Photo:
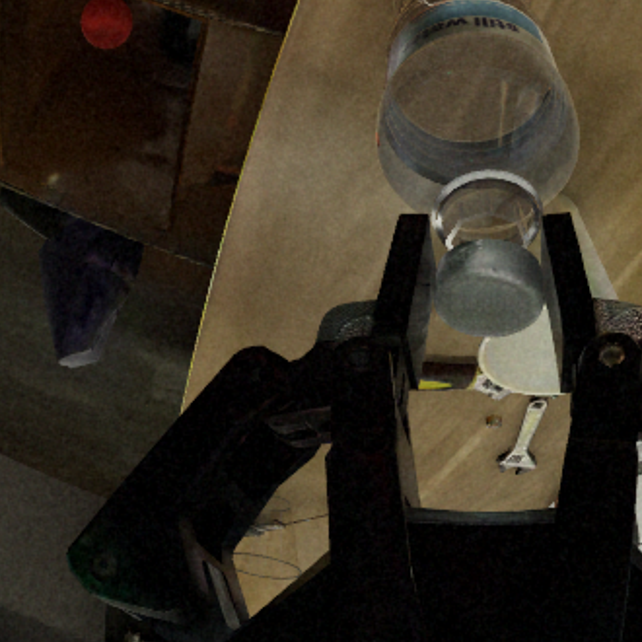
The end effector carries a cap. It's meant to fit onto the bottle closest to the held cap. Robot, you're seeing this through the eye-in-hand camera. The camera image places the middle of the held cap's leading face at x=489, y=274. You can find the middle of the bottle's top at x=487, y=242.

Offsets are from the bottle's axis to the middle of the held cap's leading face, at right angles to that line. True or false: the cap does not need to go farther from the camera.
True

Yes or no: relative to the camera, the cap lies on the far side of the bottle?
Yes

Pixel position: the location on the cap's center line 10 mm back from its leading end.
x=489, y=306

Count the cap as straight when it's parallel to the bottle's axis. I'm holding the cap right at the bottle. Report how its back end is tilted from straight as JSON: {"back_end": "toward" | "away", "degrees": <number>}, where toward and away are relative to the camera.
{"back_end": "away", "degrees": 3}

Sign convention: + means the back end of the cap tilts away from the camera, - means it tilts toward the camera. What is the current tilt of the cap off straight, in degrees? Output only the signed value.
+3

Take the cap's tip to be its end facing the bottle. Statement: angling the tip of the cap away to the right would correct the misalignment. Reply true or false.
false

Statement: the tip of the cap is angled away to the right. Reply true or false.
true

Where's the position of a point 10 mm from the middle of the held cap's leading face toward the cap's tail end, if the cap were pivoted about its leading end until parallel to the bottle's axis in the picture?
x=492, y=305

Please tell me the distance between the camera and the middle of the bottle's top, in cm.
16.3 cm

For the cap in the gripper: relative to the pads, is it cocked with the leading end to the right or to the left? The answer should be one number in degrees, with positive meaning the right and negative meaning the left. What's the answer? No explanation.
-1

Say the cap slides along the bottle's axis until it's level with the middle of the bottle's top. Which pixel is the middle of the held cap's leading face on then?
x=486, y=252
